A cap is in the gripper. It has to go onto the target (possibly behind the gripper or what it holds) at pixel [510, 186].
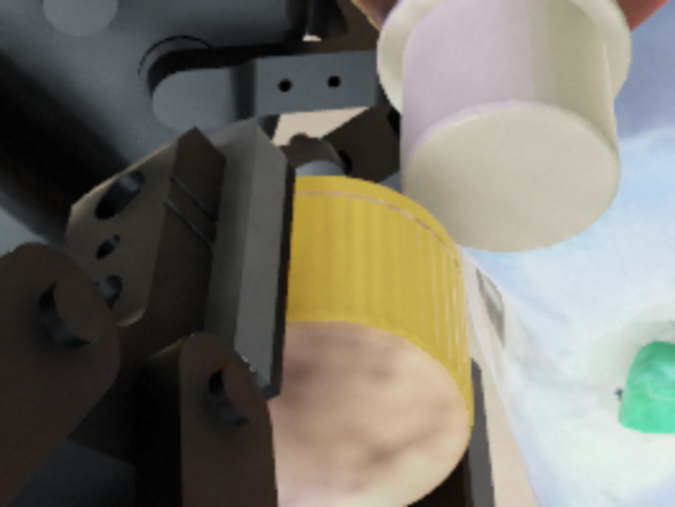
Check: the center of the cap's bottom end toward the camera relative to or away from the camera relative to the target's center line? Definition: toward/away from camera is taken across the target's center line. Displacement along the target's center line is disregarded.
away
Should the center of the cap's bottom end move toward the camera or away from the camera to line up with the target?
toward
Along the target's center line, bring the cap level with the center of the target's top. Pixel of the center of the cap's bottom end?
(327, 214)
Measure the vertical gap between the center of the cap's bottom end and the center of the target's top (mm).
10.9
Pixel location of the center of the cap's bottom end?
(323, 285)
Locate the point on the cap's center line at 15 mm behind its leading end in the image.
(320, 380)
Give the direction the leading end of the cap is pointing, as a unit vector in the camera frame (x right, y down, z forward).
[0.00, -0.62, 0.78]
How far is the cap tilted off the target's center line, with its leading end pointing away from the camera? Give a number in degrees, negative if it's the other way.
10
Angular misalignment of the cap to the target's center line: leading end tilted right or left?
left
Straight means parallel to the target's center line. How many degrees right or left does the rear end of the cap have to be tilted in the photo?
2° left.
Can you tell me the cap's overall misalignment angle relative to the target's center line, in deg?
10
